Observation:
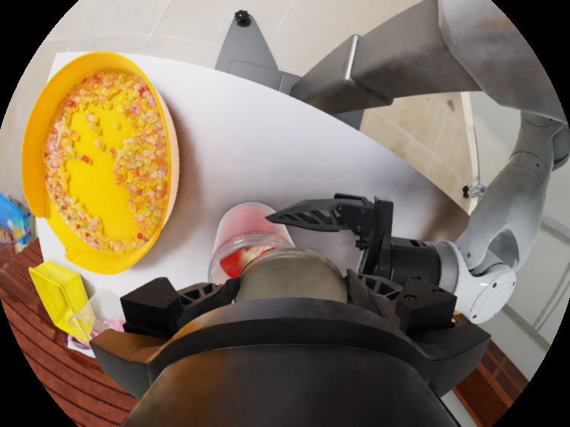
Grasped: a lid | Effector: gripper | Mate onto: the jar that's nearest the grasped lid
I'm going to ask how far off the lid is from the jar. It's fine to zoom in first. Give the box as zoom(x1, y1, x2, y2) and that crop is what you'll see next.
zoom(170, 160, 400, 390)
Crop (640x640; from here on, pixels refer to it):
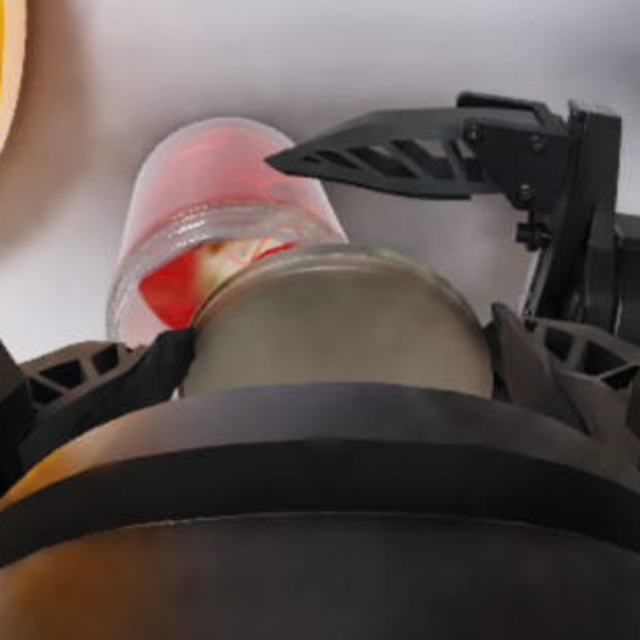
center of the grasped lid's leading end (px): (334, 384)
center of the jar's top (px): (244, 349)
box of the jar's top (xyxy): [104, 229, 379, 438]
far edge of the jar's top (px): (269, 435)
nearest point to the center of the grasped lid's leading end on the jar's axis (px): (251, 395)
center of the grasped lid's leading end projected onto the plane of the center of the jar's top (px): (320, 341)
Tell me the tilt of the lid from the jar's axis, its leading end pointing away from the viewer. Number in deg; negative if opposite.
11
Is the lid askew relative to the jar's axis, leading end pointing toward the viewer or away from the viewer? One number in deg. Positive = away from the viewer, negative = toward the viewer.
11
